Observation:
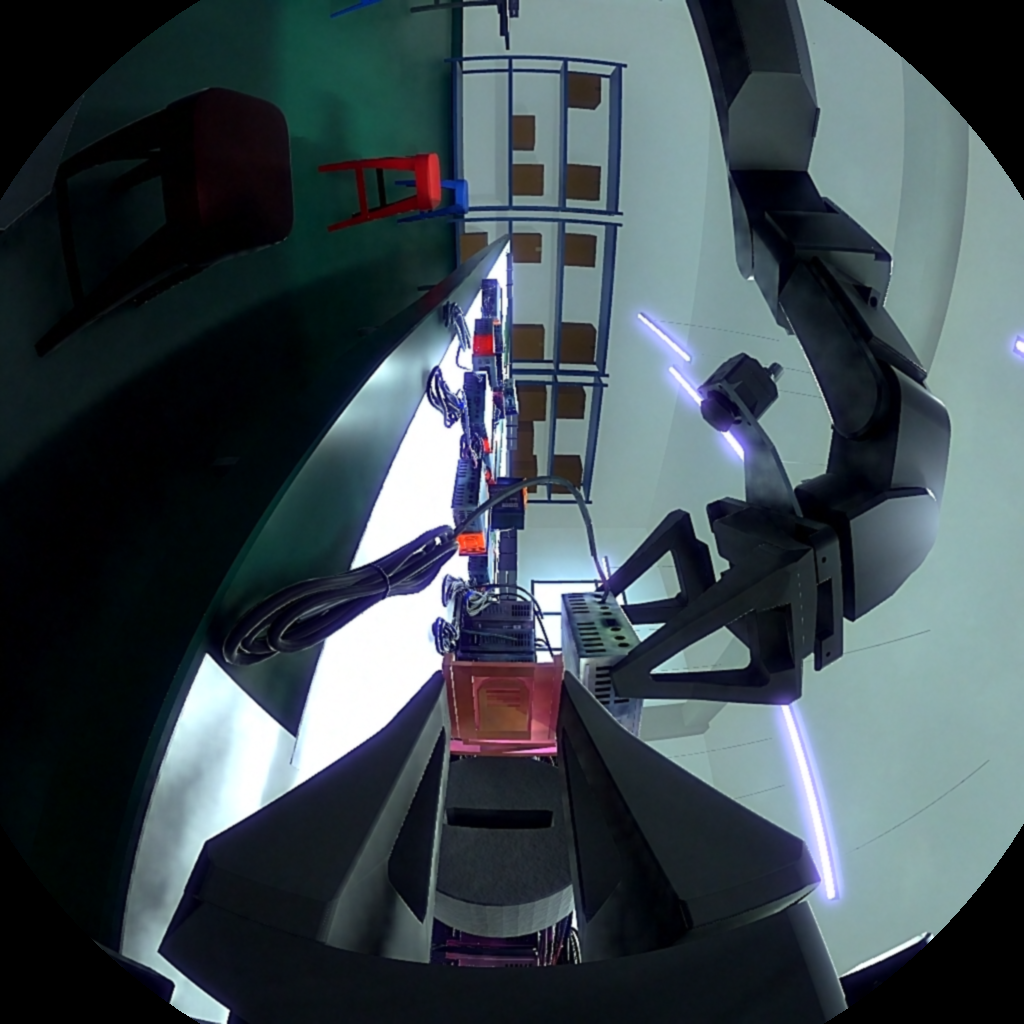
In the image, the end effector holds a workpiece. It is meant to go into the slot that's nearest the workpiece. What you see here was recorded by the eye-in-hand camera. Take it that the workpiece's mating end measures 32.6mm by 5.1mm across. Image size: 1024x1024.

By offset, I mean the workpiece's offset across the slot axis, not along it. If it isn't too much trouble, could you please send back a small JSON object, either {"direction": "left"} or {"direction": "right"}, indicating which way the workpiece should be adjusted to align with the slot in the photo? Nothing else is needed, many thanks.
{"direction": "left"}

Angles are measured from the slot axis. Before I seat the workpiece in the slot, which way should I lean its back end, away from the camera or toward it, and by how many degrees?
Away from the camera, by 11 degrees.

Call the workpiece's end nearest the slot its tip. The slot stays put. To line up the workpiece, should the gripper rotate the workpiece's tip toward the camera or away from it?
Rotate the tip 11° toward the camera.

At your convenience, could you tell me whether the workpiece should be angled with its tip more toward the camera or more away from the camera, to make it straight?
Toward

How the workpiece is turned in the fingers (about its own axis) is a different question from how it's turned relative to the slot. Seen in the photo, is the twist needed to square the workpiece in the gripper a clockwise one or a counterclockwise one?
It's a counterclockwise twist.
